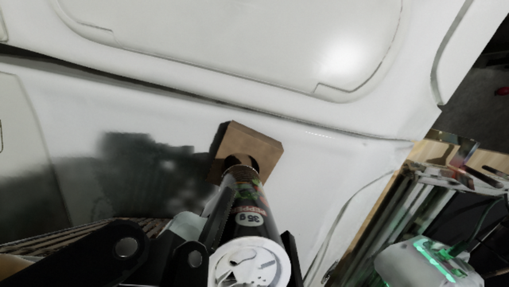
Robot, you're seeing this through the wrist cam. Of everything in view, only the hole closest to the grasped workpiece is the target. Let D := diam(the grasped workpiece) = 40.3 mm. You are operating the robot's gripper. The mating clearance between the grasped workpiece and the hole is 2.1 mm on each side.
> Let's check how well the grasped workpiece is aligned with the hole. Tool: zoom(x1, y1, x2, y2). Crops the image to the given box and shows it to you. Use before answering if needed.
zoom(110, 97, 300, 287)
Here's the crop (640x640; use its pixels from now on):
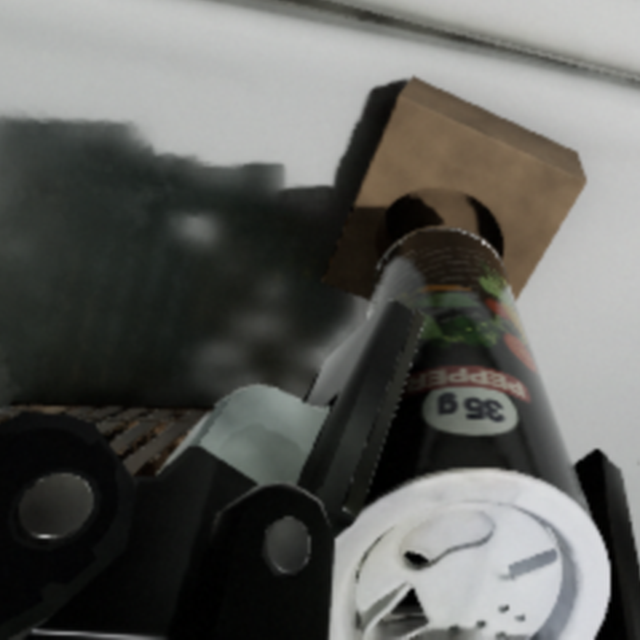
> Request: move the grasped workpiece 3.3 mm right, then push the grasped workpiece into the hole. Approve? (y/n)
No. That move goes the wrong way. Tilt the grasped workpiece's rear end 6 deg left and 11 deg to the far side, pivoting on its leading end. Shift the grasped workpiece 3.3 mm left. Then slide it straight in.
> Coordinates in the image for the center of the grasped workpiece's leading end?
(441, 288)
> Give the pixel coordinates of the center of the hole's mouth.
(439, 246)
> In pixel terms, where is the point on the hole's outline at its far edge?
(428, 298)
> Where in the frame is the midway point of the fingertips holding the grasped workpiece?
(476, 404)
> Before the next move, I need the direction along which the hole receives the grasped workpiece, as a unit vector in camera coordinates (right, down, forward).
[0.03, -0.37, 0.93]
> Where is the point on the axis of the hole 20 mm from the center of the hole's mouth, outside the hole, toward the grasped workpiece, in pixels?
(431, 280)
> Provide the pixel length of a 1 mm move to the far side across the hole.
2.5
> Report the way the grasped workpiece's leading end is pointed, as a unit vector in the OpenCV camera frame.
[-0.12, -0.20, 0.97]
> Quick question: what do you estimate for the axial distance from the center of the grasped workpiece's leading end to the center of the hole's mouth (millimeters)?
24.6
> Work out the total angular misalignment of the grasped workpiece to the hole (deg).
13
